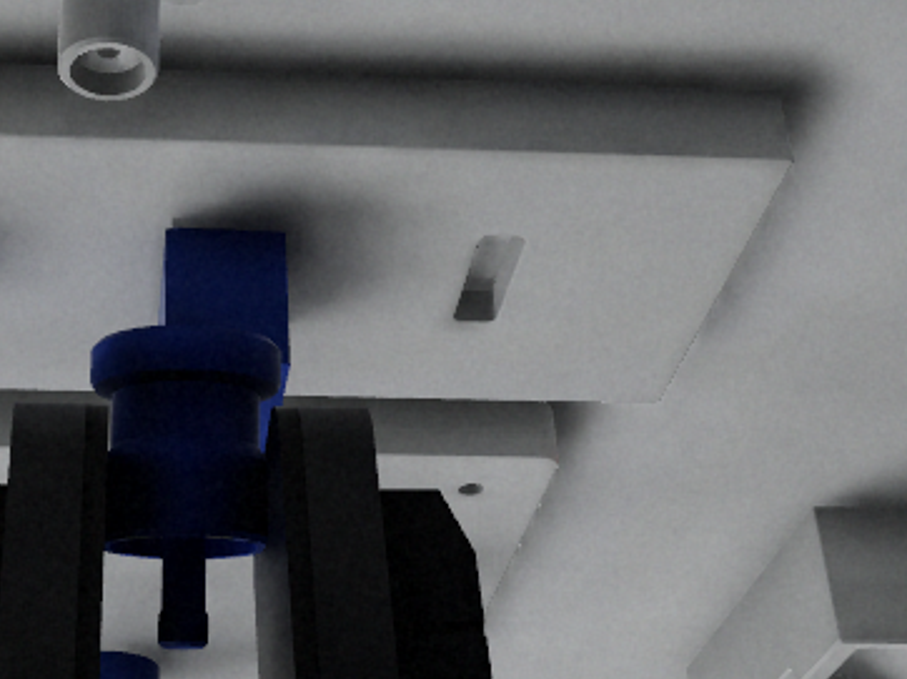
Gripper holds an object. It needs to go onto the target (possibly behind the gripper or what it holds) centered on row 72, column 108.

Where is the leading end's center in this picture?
[186, 347]

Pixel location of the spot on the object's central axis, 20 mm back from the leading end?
[183, 613]

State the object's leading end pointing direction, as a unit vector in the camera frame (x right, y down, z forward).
[0.00, -0.95, 0.31]

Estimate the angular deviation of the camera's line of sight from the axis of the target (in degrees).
52 degrees

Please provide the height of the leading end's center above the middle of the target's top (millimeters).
24.0 mm

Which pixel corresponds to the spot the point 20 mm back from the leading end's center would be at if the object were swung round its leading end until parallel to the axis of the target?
[186, 594]

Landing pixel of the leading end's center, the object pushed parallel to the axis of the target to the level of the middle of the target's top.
[185, 96]

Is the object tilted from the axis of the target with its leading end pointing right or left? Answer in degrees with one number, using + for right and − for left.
0

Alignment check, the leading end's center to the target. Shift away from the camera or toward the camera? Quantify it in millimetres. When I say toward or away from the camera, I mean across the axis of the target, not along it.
toward, 3.1 mm

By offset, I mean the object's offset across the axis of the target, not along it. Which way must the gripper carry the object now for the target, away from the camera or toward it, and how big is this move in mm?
Toward the camera, 3.1 mm.

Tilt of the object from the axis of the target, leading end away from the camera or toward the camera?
toward

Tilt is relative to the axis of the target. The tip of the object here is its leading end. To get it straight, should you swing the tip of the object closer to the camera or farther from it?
farther

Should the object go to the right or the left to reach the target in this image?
The left

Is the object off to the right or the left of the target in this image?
The right
